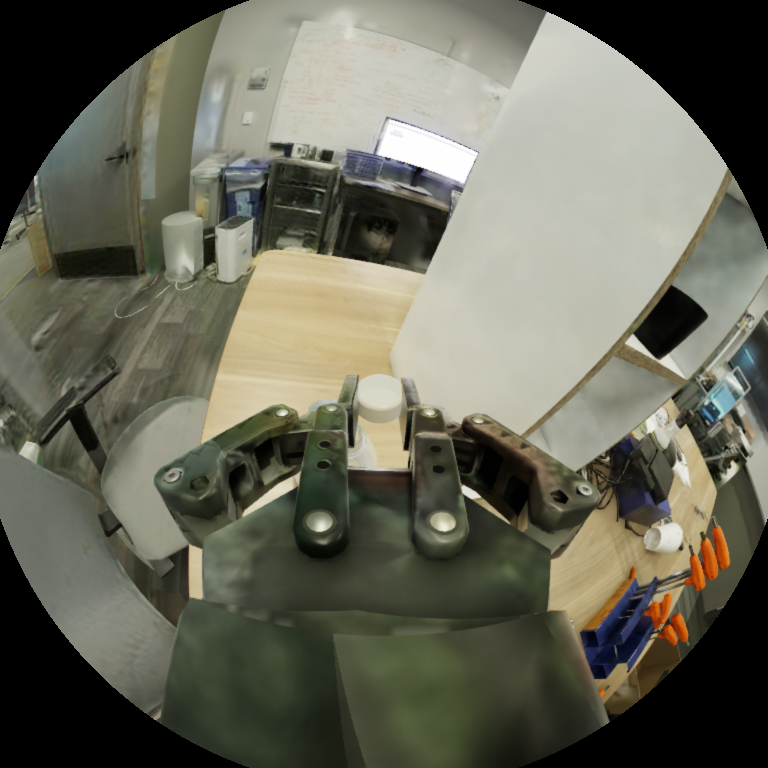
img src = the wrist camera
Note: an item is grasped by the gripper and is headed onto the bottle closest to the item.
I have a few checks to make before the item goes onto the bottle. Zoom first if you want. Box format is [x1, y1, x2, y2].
[320, 360, 440, 480]
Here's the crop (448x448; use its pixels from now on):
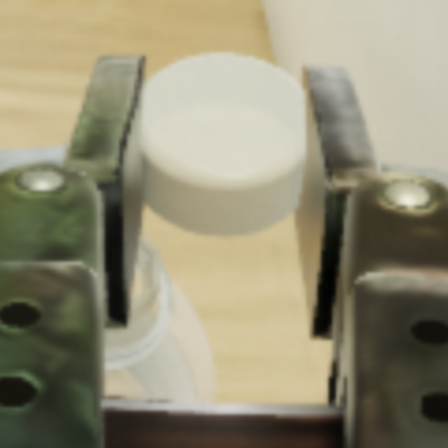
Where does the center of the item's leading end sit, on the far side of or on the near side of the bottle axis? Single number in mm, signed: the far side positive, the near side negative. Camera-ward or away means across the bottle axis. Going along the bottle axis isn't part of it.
0
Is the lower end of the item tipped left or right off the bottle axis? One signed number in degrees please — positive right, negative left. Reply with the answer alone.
15
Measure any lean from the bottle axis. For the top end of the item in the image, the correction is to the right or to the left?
right
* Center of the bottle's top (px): (107, 261)
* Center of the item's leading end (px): (221, 166)
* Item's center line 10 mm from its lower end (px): (224, 117)
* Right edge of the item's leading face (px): (307, 188)
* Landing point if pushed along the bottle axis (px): (160, 287)
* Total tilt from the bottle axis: 15 deg
